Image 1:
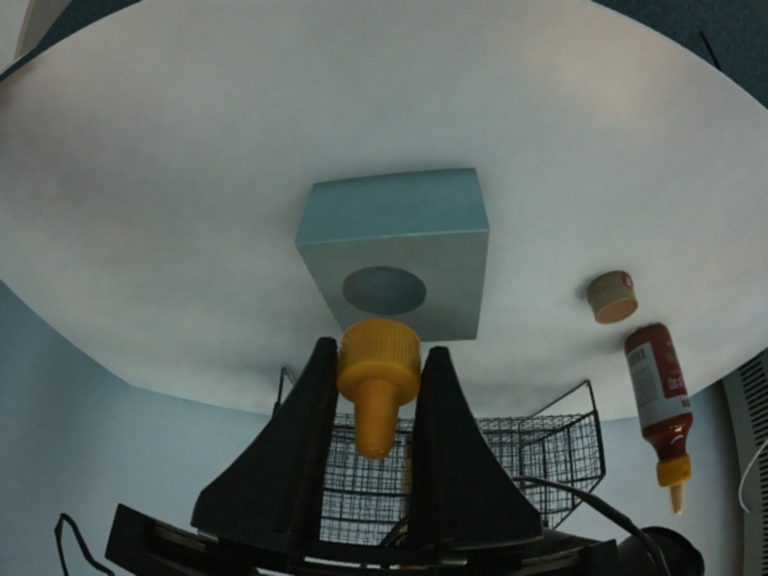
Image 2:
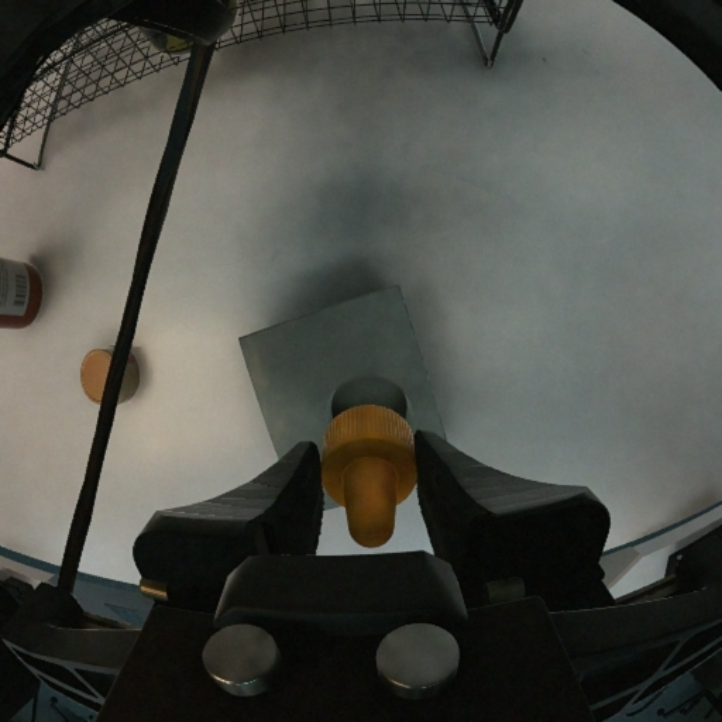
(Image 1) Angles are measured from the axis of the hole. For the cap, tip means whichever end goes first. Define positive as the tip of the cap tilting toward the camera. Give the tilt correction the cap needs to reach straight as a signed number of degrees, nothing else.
16
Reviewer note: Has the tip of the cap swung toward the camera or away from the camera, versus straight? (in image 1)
The tip has swung 16° away from the camera.
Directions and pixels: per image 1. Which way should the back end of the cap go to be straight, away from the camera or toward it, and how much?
Away from the camera, 16 degrees.
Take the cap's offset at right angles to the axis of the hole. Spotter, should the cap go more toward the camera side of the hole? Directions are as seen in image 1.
No
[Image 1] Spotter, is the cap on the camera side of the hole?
Yes
